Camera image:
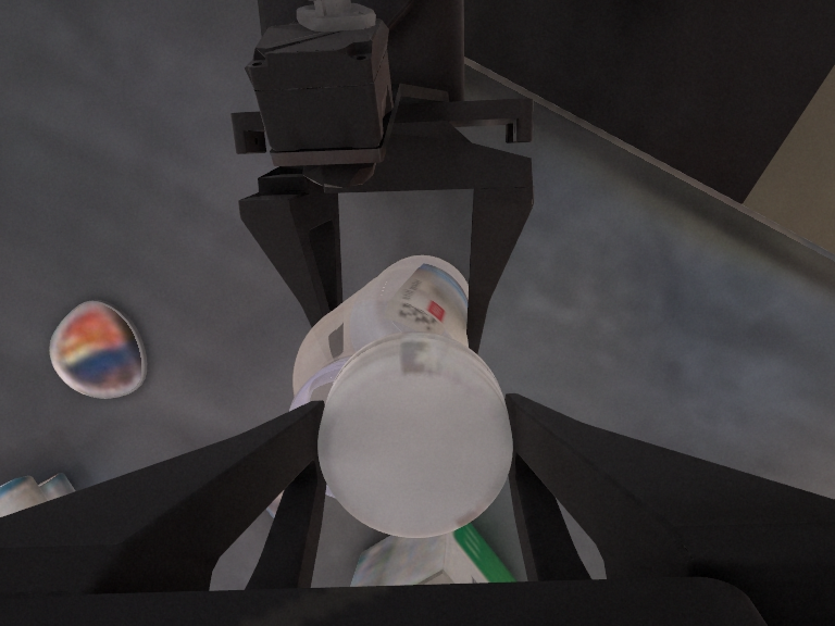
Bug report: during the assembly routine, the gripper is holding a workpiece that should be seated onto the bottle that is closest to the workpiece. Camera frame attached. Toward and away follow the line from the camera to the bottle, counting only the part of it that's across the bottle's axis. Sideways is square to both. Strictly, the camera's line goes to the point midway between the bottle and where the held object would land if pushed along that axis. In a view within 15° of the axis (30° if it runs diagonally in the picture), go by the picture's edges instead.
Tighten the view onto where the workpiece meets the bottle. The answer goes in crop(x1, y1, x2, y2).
crop(200, 106, 720, 626)
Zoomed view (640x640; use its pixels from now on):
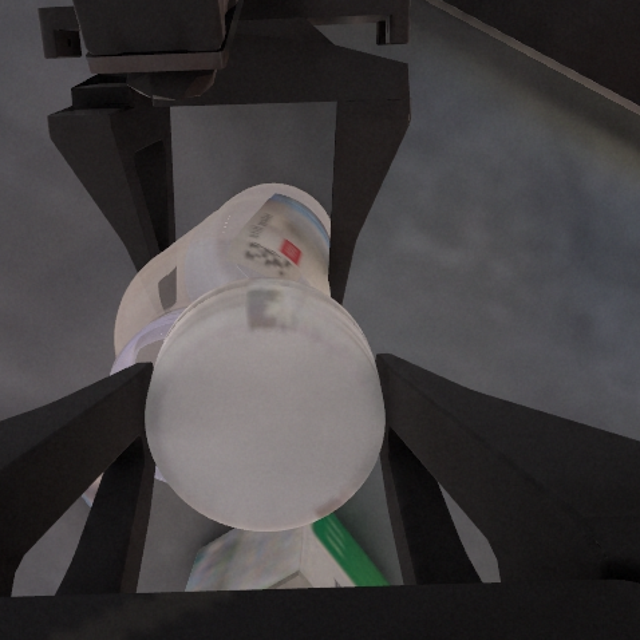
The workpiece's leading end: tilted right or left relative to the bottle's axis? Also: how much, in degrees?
5 degrees left
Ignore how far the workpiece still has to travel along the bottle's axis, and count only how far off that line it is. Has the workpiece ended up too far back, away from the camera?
No
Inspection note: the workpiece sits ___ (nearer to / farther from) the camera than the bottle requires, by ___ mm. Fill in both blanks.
Nearer to, 16 mm
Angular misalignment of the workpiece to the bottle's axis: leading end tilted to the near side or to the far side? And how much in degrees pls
3 degrees to the far side
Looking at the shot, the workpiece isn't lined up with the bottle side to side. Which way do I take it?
Left
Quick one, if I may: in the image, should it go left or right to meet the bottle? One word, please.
left
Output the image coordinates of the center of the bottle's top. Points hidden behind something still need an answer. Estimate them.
(184, 411)
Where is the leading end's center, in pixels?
(265, 381)
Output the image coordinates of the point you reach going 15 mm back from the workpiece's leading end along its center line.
(264, 414)
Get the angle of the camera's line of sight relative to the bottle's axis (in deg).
28
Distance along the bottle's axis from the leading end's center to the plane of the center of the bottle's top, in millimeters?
6 mm
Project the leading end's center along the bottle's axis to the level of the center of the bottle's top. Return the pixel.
(269, 369)
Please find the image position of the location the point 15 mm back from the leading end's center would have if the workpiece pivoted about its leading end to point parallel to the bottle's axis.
(255, 415)
